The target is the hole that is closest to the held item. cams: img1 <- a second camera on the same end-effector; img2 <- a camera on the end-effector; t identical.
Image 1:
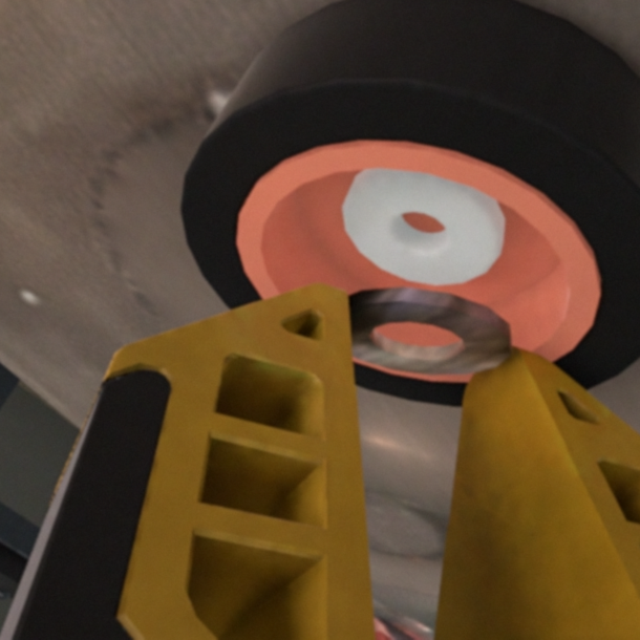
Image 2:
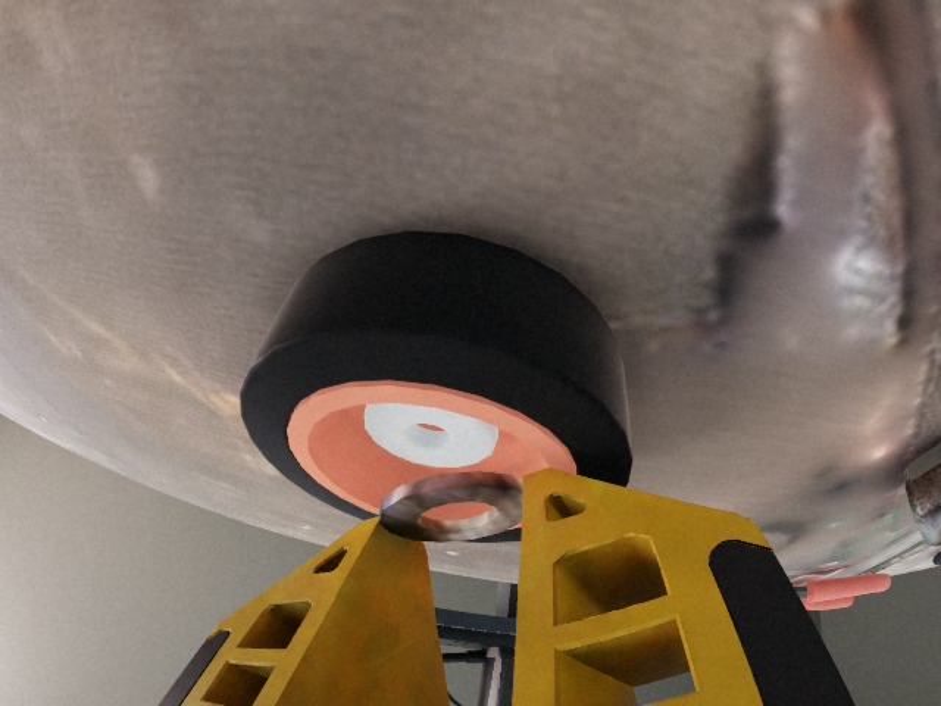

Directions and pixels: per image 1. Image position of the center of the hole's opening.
(406, 281)

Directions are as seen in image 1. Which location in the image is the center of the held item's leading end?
(418, 328)

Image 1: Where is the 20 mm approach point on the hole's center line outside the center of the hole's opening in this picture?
(366, 404)

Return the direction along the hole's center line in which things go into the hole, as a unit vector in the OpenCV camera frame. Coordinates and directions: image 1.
[0.27, -0.73, 0.63]

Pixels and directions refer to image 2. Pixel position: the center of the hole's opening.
(427, 479)

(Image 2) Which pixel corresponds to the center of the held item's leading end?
(456, 506)

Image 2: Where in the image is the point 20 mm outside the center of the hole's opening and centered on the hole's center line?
(406, 592)

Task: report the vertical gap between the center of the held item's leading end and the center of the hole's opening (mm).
4.1 mm

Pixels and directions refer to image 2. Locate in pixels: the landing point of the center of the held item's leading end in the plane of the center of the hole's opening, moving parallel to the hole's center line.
(460, 484)

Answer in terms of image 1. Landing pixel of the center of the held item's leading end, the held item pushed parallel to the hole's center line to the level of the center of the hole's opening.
(425, 305)

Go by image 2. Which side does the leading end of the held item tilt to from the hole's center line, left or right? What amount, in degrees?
left, 13.4°

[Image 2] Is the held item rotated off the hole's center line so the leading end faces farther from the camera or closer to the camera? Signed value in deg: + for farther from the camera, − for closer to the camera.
1.7

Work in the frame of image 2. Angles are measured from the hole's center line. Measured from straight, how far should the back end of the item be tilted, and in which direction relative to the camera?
1.7°, away from the camera

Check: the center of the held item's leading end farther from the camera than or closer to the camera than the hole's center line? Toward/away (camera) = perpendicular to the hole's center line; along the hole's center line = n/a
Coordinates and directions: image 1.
farther

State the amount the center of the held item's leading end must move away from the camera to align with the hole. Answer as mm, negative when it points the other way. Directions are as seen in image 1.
-4.3

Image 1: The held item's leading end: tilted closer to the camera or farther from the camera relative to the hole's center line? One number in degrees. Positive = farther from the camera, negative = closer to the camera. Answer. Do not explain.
-9.7

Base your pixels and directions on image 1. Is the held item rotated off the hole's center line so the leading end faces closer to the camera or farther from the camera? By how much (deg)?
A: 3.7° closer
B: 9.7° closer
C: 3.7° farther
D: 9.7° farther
B
